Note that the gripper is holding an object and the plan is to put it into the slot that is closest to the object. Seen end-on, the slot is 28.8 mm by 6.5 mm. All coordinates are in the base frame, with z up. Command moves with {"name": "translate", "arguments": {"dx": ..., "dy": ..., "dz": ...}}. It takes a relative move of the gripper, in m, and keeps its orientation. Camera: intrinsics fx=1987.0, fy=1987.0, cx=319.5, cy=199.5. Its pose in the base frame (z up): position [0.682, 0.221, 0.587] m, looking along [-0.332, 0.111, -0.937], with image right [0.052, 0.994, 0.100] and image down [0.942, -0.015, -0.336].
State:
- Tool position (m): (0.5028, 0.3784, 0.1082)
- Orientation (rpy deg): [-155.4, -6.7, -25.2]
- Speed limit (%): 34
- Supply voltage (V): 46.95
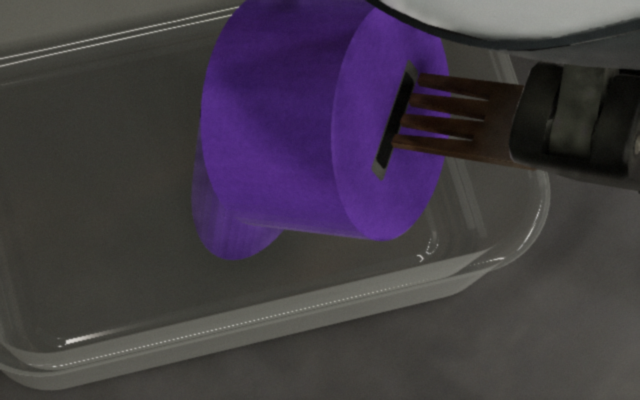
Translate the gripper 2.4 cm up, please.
{"name": "translate", "arguments": {"dx": 0.0000, "dy": 0.0000, "dz": 0.0240}}
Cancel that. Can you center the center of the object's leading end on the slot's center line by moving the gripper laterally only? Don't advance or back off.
{"name": "translate", "arguments": {"dx": 0.0023, "dy": 0.0012, "dz": -0.0031}}
